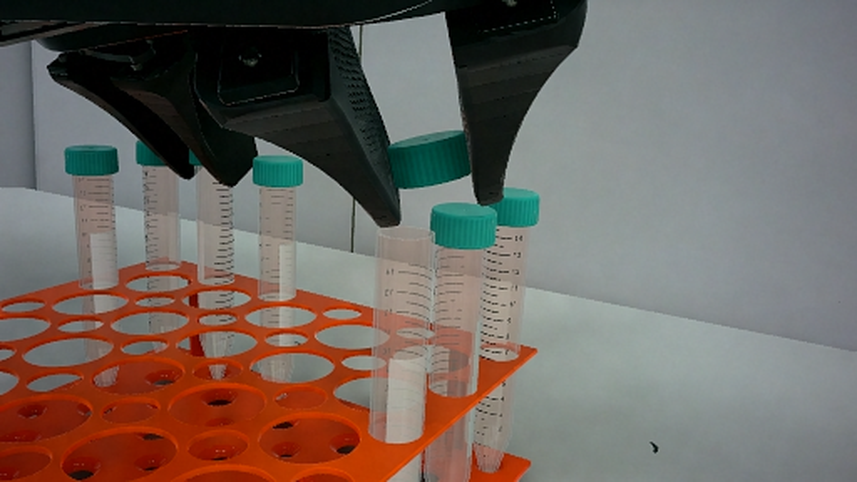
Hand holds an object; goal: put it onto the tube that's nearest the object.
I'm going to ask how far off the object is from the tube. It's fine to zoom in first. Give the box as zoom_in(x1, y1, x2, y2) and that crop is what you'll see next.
zoom_in(330, 90, 550, 310)
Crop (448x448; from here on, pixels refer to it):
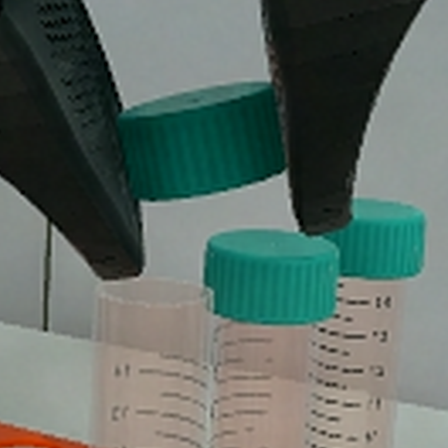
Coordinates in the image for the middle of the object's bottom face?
(212, 179)
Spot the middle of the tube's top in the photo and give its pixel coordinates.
(154, 290)
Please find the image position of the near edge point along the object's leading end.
(212, 194)
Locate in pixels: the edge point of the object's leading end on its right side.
(294, 163)
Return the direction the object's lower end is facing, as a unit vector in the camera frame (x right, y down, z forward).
[0.20, 0.95, 0.24]
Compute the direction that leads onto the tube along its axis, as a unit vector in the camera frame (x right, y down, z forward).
[-0.05, 0.97, 0.25]
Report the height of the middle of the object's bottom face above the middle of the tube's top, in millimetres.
17.8 mm
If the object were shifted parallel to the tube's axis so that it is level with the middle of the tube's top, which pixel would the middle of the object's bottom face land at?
(205, 314)
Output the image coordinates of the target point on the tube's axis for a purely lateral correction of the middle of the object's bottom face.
(159, 162)
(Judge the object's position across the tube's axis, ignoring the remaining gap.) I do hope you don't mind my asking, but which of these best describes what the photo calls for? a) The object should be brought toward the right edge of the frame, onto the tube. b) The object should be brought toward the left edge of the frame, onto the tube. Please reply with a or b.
b
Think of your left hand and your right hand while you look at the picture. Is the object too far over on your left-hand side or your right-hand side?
It's too far over on the right-hand side.
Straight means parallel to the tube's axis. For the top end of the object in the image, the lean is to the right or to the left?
left
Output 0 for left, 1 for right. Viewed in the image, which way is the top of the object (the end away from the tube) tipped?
0
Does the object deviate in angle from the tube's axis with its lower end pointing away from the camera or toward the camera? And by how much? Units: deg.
0°
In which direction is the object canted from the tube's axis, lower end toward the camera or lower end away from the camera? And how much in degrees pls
0°
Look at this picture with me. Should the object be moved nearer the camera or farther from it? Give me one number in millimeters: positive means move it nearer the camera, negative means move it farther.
-11.9 mm
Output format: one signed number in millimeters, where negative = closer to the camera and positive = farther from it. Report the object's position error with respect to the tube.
-11.9
